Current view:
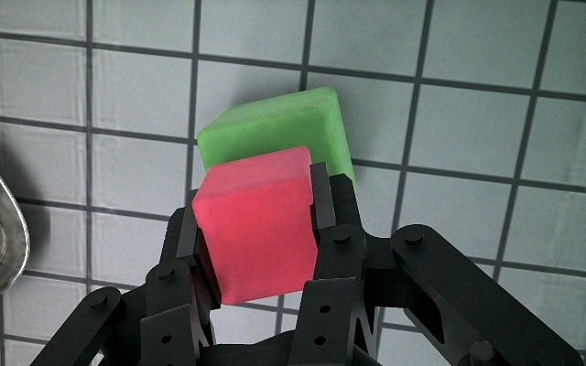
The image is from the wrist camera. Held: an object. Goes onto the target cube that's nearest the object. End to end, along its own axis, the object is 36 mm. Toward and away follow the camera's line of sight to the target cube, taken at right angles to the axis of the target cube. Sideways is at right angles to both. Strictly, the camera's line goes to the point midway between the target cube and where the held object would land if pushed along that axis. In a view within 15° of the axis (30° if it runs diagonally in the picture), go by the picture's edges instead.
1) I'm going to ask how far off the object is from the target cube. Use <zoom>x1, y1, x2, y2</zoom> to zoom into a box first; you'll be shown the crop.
<zoom>150, 66, 450, 366</zoom>
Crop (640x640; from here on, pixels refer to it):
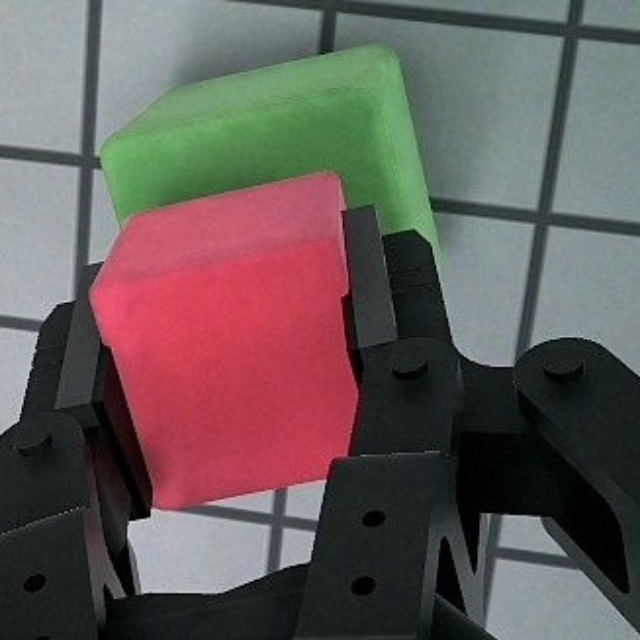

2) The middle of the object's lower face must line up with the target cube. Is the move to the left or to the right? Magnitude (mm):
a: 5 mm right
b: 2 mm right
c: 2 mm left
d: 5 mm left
c

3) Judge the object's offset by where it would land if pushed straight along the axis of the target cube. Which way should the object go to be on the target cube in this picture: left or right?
left

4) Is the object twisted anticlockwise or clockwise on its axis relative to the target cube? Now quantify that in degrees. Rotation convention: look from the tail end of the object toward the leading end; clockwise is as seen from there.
0°

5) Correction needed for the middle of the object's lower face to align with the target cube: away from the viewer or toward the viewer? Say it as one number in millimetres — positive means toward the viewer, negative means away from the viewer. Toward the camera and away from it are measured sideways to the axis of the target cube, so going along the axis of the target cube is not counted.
+4

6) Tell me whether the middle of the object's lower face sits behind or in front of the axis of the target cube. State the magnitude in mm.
4 mm behind

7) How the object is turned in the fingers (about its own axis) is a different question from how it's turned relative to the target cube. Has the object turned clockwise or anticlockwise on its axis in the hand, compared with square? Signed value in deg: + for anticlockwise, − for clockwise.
0

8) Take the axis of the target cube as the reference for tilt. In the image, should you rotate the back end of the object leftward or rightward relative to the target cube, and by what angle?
Leftward, 6°

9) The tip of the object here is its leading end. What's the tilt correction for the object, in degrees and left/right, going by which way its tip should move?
6° right
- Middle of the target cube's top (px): (264, 250)
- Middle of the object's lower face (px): (256, 291)
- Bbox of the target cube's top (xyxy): [96, 89, 429, 397]
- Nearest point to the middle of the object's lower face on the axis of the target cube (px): (255, 268)
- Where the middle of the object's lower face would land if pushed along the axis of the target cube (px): (265, 272)
